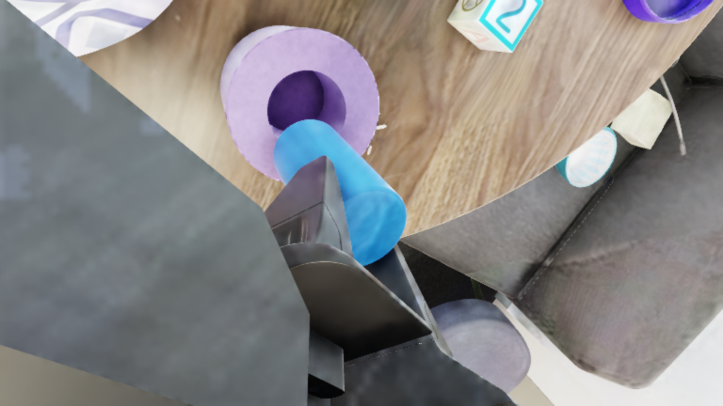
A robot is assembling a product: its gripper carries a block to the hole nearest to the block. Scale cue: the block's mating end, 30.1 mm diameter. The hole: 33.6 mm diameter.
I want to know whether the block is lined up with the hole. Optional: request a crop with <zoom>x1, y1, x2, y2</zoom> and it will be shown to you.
<zoom>210, 20, 500, 310</zoom>
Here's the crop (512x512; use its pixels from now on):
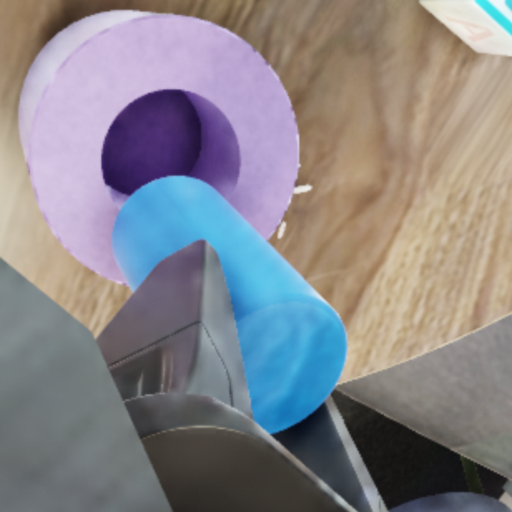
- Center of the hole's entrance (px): [173, 163]
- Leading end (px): [172, 234]
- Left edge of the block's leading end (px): [110, 242]
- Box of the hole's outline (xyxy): [101, 89, 240, 232]
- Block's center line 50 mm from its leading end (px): [253, 343]
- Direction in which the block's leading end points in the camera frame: [-0.40, -0.50, 0.77]
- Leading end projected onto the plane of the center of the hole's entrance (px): [168, 229]
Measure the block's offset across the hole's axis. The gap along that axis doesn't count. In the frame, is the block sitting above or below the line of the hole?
Below
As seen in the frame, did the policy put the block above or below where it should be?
Below
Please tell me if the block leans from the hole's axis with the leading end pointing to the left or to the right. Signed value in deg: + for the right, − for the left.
-4
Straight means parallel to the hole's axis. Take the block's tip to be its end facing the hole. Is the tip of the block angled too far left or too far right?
Too far left
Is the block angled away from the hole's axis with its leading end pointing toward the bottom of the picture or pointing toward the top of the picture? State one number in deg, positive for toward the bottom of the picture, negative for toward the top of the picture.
-8
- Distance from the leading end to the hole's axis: 16.0 mm
